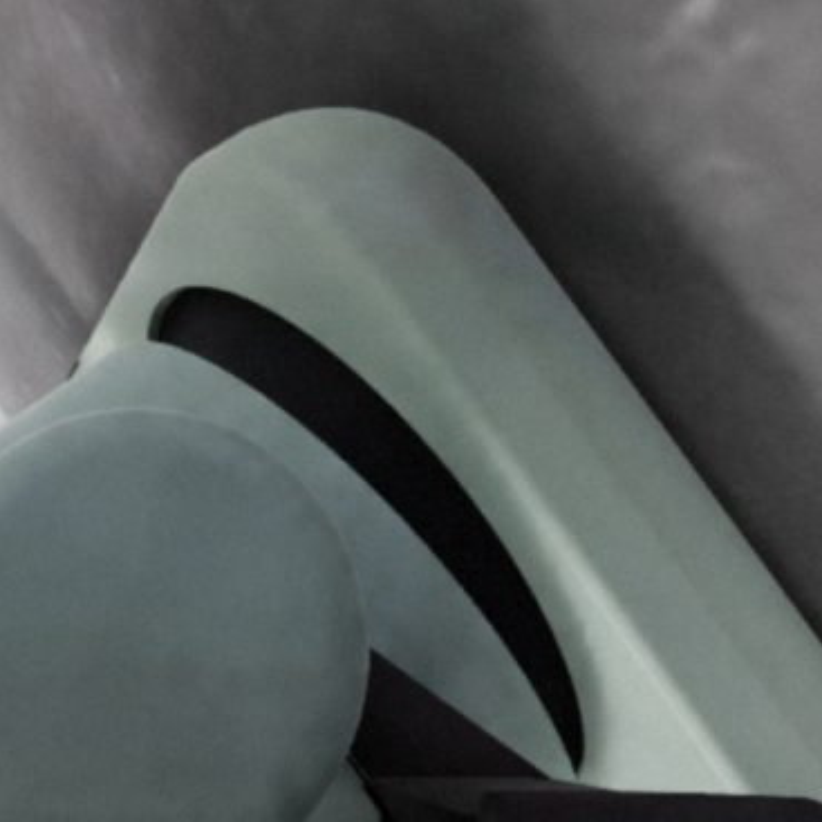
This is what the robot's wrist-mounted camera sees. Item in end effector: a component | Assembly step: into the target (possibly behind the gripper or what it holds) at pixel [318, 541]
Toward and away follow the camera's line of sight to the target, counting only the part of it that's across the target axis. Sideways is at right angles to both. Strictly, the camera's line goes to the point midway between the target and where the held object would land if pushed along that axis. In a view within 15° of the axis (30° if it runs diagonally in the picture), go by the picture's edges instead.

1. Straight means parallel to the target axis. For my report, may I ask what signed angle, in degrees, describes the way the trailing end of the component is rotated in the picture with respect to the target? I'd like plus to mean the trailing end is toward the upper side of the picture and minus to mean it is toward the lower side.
-4°
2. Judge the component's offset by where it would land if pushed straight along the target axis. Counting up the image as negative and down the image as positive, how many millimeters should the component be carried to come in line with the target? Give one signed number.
-6.5 mm
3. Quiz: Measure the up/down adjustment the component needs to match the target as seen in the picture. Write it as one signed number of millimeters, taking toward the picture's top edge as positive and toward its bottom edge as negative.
+6.5 mm
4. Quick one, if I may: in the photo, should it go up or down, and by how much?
Up, 6.5 mm
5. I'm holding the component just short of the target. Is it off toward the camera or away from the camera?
It's off toward the camera.
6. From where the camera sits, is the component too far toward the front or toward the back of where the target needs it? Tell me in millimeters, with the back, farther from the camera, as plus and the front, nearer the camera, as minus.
-10.0 mm
